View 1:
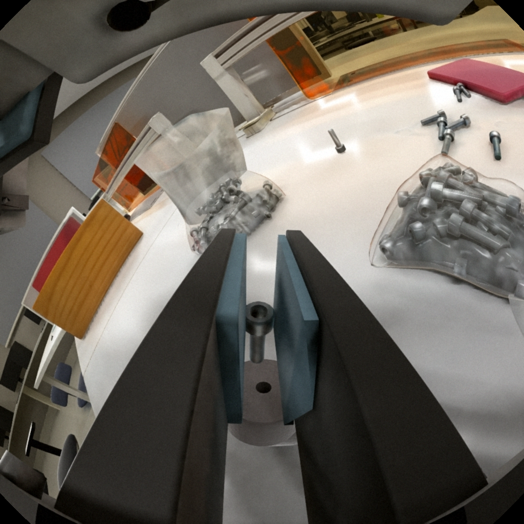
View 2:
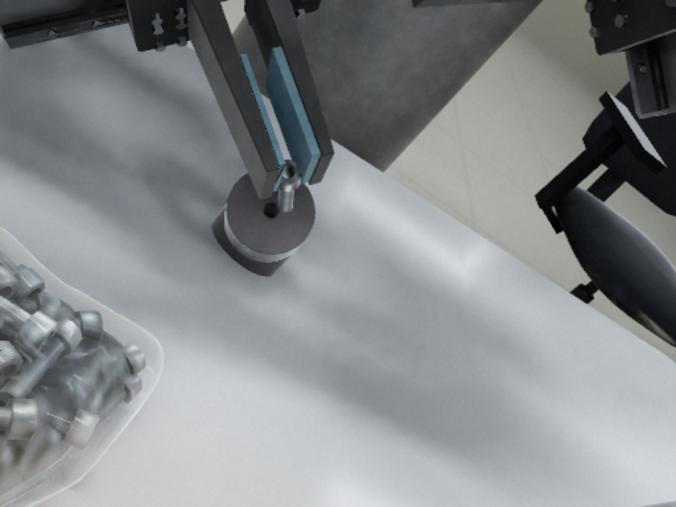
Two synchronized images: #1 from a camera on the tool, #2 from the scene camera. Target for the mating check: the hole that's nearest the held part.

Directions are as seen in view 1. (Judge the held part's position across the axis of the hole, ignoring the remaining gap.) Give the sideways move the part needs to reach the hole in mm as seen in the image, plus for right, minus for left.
+3.0 mm
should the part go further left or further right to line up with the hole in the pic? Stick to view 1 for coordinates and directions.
further right
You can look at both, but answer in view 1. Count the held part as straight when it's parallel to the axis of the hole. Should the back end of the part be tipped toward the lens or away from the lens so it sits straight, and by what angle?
Away from the lens, 15°
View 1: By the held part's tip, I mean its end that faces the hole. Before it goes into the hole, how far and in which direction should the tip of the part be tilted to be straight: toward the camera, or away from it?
15° toward the camera
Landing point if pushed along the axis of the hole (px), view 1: [256, 382]
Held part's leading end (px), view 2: [285, 206]
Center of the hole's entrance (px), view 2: [271, 210]
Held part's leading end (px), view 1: [256, 358]
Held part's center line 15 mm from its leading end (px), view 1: [257, 334]
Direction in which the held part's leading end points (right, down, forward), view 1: [-0.04, 0.82, 0.58]
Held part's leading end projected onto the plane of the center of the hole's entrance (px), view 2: [280, 214]
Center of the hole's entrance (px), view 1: [263, 387]
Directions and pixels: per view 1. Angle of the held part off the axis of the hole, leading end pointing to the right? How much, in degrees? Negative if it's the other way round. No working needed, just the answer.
-1
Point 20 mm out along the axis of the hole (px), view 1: [265, 351]
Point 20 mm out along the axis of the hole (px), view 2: [277, 197]
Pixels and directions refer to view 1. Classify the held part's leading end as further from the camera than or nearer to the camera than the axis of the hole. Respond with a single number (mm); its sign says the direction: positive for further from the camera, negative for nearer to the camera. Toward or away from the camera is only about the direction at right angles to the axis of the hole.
2.6
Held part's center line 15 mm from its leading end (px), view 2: [286, 186]
